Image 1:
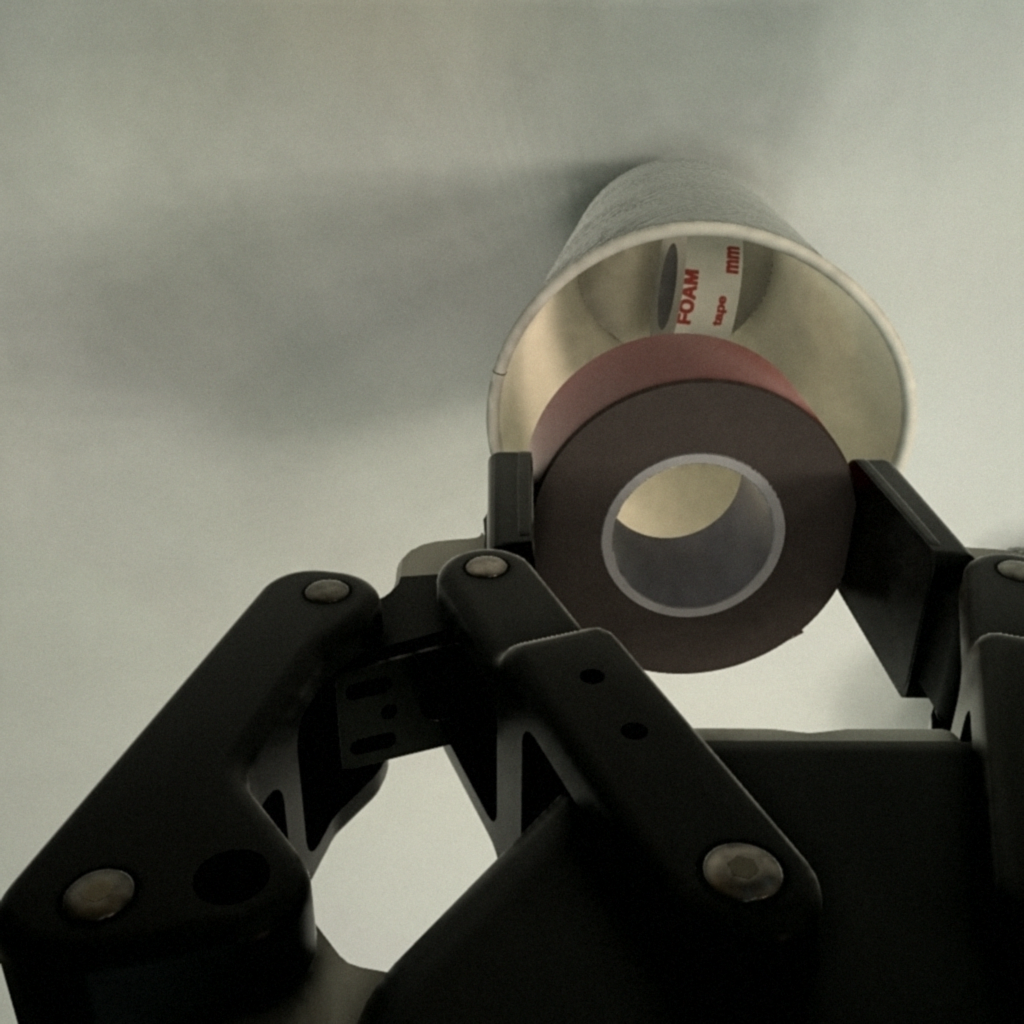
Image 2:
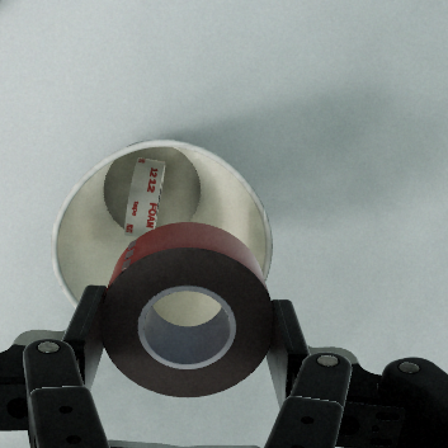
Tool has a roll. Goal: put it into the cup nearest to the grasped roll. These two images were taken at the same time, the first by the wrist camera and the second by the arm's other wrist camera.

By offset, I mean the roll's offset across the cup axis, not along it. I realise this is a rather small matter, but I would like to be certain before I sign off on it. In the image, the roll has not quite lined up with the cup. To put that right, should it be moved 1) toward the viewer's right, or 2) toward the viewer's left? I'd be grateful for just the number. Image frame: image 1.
1
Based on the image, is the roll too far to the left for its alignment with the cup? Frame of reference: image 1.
Yes
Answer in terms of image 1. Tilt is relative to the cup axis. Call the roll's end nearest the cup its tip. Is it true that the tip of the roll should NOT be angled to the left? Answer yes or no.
yes
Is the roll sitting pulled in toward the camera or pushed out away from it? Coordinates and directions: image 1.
Pulled in toward the camera, 7 mm.
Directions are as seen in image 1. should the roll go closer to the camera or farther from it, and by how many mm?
farther from the camera, 7 mm
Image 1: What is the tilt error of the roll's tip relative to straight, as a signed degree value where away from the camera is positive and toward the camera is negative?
+2.5°
